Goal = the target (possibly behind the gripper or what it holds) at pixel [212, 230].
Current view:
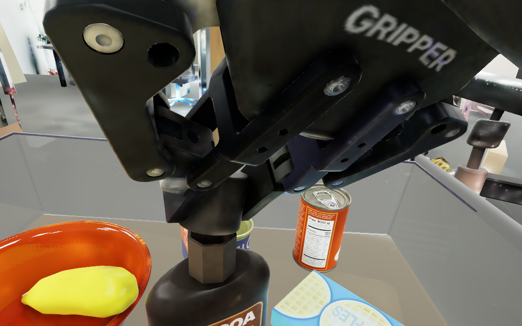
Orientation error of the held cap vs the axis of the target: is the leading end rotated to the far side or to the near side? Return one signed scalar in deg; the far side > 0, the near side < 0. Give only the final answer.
-17
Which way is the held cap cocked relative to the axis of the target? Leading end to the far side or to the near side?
Near side
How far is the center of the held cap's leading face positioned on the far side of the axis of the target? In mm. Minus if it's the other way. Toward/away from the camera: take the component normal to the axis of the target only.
-1.2
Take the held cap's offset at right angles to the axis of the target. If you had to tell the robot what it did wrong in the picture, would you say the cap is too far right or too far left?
I'd say it's too far left.
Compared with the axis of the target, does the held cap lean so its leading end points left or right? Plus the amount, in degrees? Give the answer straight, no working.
9° left
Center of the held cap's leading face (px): (209, 223)
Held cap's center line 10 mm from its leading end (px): (212, 203)
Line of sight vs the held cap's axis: 71°
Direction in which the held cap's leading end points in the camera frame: [-0.18, 0.98, 0.12]
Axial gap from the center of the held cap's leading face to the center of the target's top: 4.9 mm
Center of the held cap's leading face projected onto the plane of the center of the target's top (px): (209, 231)
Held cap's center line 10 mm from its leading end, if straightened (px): (209, 206)
